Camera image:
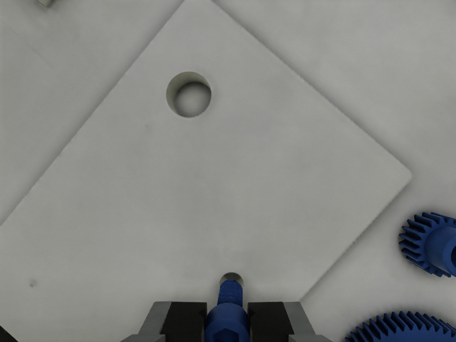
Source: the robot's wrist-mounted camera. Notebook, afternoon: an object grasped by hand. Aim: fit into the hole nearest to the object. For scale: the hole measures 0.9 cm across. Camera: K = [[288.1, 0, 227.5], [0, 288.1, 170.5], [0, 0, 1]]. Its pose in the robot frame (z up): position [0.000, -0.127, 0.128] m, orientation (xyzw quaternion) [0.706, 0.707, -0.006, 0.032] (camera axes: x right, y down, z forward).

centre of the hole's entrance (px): [231, 284]
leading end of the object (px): [231, 290]
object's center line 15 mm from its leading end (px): [229, 313]
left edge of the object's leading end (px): [219, 288]
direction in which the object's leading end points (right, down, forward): [0.06, -0.06, 1.00]
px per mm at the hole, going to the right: 2.7
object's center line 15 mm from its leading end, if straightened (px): [229, 312]
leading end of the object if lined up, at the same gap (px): [230, 292]
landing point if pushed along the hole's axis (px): [232, 282]

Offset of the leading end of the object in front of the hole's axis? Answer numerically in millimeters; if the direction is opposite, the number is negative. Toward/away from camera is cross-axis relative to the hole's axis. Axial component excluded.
1

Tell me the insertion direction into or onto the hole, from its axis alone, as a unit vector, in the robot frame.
[0.00, 0.00, -1.00]

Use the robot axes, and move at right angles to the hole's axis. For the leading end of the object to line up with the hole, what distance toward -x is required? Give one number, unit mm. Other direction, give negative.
-1

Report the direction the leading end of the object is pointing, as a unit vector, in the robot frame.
[-0.02, 0.00, -1.00]

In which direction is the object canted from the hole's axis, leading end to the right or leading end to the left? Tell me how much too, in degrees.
0.1° right

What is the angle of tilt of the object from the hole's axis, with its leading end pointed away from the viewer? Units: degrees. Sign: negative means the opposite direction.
-1.4
